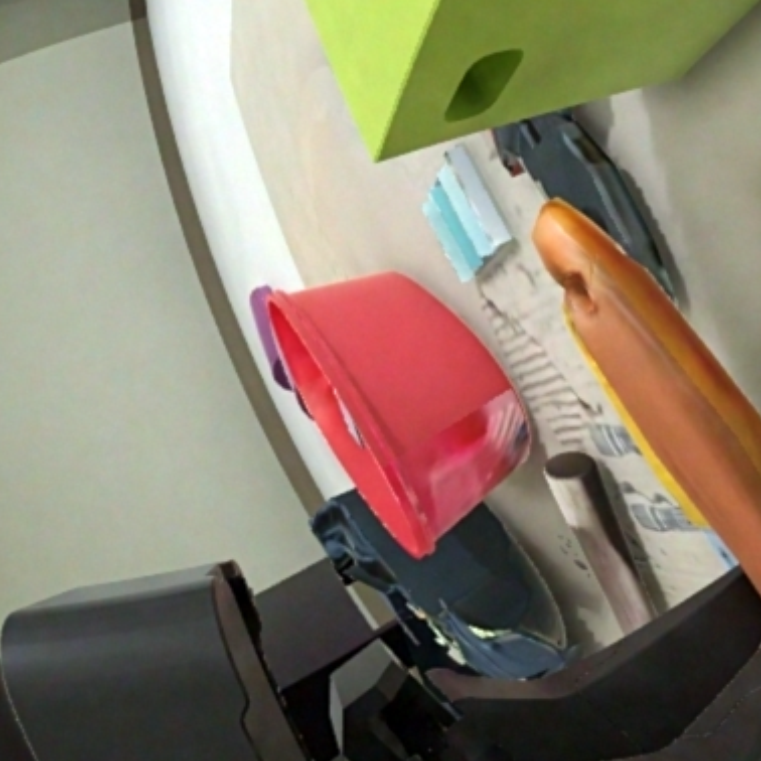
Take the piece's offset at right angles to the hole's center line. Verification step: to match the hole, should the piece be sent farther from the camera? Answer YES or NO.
NO
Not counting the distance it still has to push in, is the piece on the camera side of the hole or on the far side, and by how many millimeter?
On the far side, 6.1 mm.
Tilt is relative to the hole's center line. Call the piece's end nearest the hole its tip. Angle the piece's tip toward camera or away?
away
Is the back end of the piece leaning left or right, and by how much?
Right, 4°
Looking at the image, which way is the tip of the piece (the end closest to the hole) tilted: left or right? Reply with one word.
left
